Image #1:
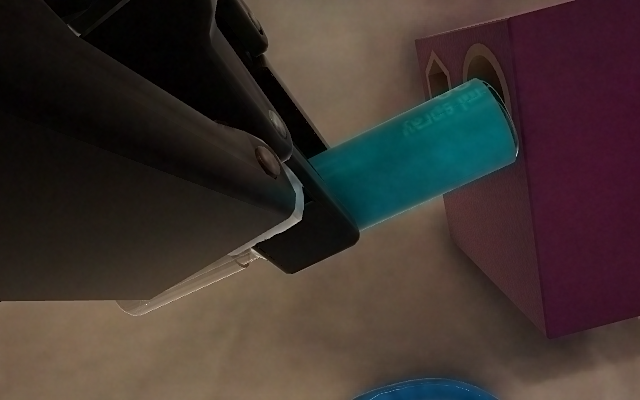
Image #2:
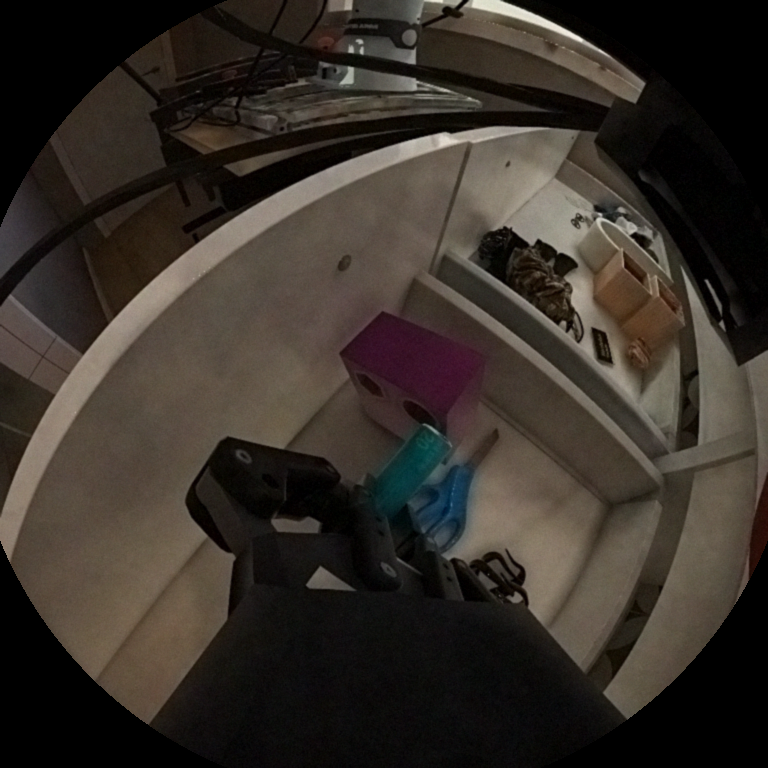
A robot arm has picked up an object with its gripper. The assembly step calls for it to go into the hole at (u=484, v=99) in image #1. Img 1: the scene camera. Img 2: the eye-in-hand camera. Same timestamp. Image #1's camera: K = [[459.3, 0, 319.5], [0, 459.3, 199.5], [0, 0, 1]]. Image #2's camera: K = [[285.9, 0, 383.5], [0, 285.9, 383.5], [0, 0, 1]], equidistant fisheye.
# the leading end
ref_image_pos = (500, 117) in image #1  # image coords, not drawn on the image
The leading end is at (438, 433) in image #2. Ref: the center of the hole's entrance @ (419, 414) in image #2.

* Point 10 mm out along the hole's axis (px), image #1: (450, 108)
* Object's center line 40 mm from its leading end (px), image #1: (356, 184)
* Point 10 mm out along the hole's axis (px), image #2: (409, 427)
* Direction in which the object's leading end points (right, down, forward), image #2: [0.64, -0.76, 0.12]
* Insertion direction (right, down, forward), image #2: [0.62, -0.70, 0.35]
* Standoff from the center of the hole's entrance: 3.3 mm
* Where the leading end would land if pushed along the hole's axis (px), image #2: (441, 429)
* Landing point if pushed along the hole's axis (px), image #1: (512, 114)

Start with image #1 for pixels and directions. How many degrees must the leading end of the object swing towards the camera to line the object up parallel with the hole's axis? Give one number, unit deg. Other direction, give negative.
-8

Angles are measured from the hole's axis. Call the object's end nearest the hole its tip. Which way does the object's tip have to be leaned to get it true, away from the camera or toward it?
Away

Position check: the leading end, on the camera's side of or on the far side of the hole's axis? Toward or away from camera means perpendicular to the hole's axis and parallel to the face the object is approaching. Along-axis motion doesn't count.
Camera's side

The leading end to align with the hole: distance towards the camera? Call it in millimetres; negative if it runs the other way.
-15.4

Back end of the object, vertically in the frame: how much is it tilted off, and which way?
11°, down

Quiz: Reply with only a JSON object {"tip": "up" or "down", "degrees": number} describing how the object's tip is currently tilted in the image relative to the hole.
{"tip": "up", "degrees": 11}

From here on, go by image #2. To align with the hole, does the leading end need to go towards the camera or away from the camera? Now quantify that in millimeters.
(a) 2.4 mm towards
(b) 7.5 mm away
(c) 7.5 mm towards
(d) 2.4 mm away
d
